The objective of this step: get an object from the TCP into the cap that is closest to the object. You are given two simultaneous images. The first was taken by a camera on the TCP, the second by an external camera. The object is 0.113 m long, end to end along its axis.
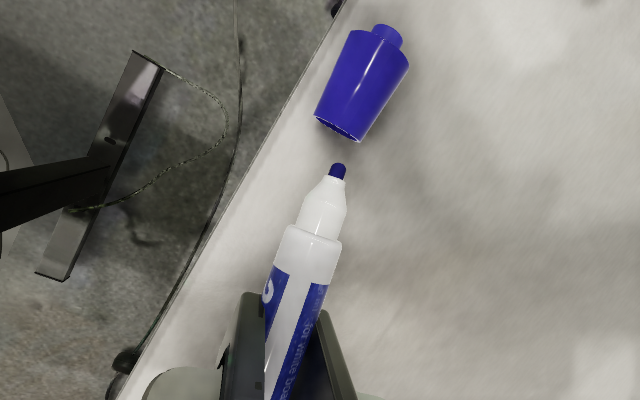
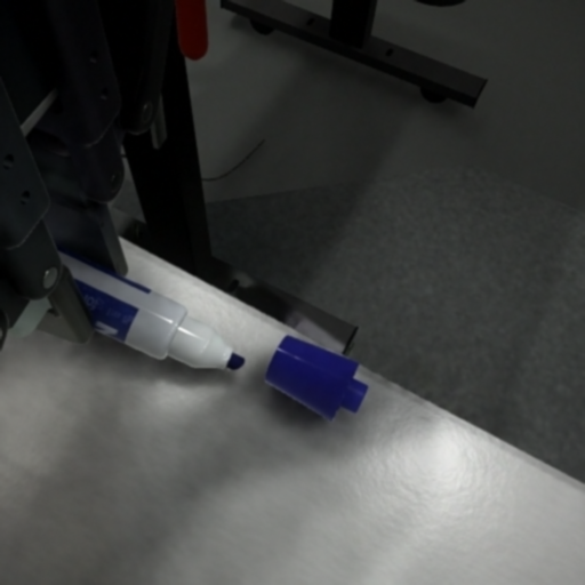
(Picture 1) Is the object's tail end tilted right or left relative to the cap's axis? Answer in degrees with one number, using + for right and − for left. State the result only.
9

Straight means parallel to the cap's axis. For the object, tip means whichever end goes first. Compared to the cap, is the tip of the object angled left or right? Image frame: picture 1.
Left.

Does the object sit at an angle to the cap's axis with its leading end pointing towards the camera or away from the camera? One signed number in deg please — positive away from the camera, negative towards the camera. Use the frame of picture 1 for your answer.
13

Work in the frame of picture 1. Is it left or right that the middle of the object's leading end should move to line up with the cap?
left

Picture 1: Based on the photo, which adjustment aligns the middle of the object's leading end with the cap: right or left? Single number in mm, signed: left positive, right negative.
6

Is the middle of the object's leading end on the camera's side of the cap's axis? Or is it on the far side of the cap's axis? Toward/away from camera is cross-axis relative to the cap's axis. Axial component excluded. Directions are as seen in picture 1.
far side

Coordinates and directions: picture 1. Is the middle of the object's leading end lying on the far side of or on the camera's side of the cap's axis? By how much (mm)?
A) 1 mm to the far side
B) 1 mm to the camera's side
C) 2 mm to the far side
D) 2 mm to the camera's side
C

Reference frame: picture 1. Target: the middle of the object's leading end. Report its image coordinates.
[340, 163]

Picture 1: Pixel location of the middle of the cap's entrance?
[336, 129]

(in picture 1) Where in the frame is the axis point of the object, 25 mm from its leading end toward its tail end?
[311, 244]

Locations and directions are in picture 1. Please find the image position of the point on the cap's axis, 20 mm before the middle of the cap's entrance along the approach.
[302, 190]

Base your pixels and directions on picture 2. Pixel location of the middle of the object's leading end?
[243, 364]

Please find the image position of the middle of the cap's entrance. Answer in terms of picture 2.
[276, 357]

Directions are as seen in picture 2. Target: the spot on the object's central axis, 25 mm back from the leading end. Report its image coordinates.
[166, 328]

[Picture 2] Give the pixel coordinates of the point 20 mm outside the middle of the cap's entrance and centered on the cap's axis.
[218, 329]

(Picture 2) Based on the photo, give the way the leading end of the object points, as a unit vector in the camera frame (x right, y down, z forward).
[0.89, 0.44, 0.10]

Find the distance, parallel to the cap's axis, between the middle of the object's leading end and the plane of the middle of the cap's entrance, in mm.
8 mm

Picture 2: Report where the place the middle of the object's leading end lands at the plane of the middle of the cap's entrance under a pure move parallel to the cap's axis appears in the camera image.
[266, 375]

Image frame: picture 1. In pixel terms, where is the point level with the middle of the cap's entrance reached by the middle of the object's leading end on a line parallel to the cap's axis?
[353, 140]
